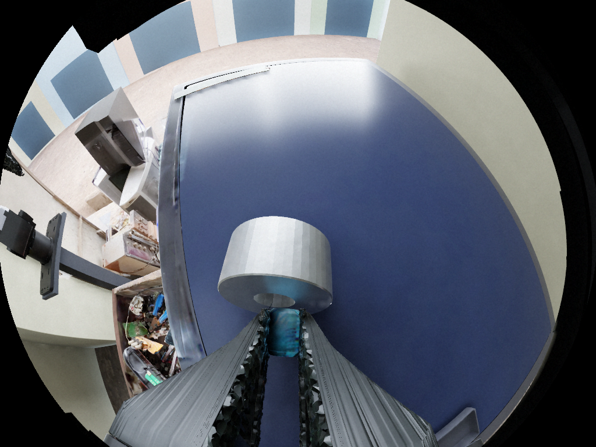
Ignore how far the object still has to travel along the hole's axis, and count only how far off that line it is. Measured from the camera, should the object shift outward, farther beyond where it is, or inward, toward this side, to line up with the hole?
Outward
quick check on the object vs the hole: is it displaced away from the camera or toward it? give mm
toward the camera, 3.6 mm
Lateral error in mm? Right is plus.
6.0 mm
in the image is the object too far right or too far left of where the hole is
too far right
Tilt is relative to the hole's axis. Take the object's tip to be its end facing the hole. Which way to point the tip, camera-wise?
Away from the camera.
